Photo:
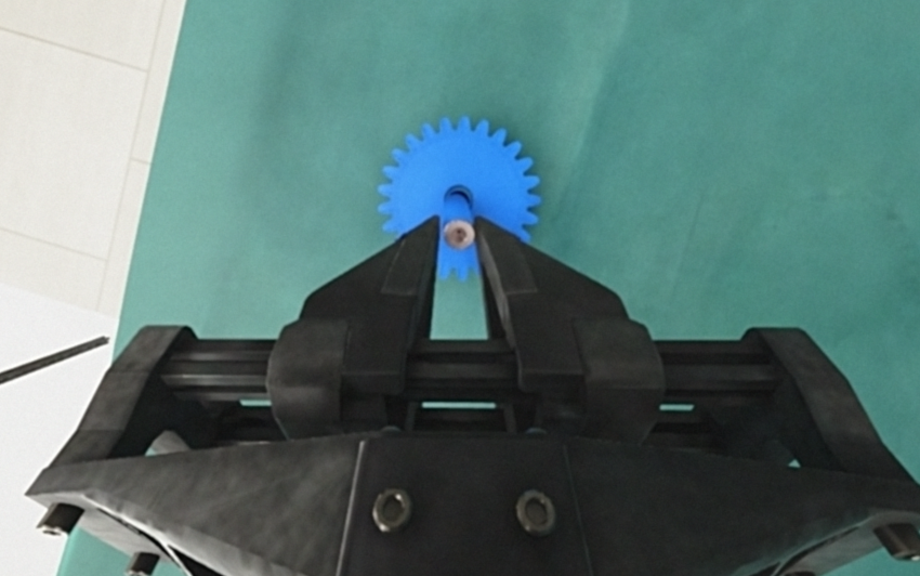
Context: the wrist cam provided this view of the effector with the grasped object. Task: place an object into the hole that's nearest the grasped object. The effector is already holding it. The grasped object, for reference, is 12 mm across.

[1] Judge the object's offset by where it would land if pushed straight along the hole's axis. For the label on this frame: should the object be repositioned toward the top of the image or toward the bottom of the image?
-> Top

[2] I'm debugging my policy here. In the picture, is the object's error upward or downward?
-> Downward

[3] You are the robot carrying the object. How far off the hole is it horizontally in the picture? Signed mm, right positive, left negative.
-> -1 mm

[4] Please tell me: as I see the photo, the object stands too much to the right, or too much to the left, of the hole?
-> Too much to the left

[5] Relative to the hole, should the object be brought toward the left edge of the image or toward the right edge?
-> It should be brought toward the right edge.

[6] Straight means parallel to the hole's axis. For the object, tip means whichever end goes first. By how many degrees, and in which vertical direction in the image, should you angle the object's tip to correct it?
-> 13° down

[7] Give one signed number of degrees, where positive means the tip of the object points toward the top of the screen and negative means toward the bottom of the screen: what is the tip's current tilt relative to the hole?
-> 13

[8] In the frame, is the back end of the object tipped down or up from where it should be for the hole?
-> down

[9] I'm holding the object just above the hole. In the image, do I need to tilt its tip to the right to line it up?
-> Yes
